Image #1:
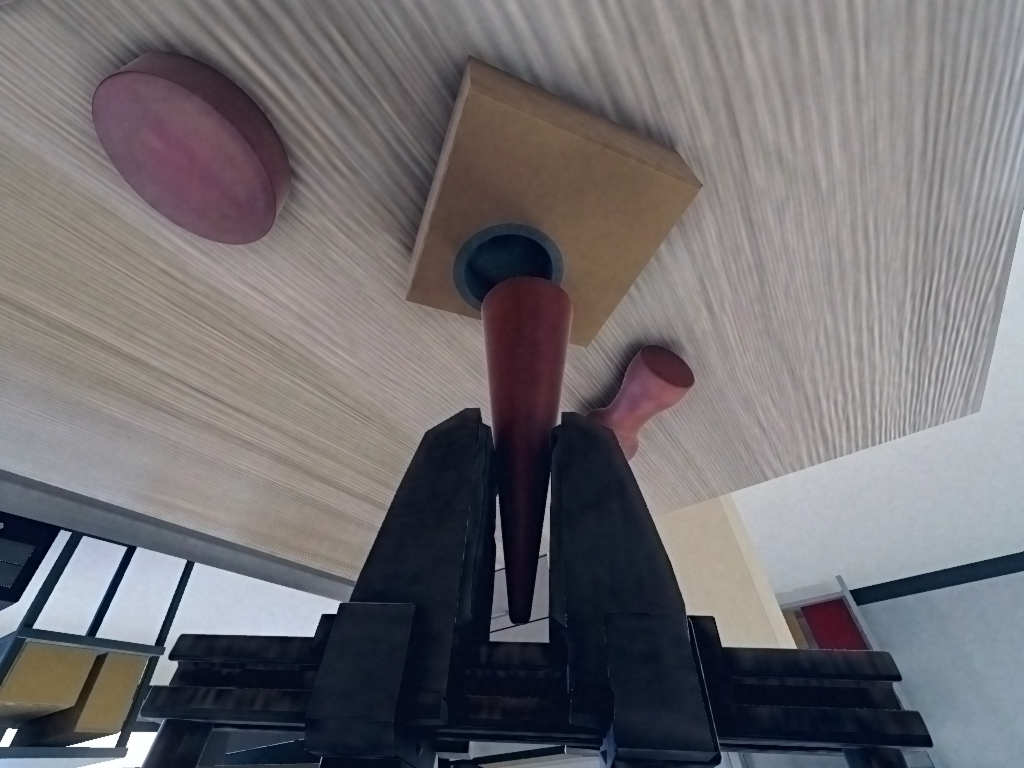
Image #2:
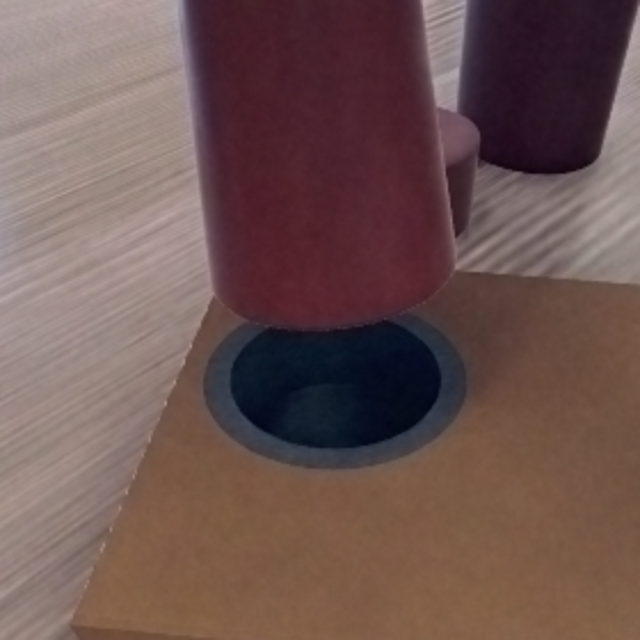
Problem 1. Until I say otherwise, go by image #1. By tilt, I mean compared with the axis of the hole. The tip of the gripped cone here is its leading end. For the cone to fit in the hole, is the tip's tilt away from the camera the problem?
No
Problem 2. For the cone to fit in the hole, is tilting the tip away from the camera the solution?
Yes
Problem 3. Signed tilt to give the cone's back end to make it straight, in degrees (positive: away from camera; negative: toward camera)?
-3°
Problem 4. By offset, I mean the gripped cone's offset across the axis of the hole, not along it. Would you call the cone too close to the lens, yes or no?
No
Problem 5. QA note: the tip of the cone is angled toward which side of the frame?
Right
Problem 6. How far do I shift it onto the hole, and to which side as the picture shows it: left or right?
3.6 mm to the left
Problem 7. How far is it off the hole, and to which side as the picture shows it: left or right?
3.6 mm to the right
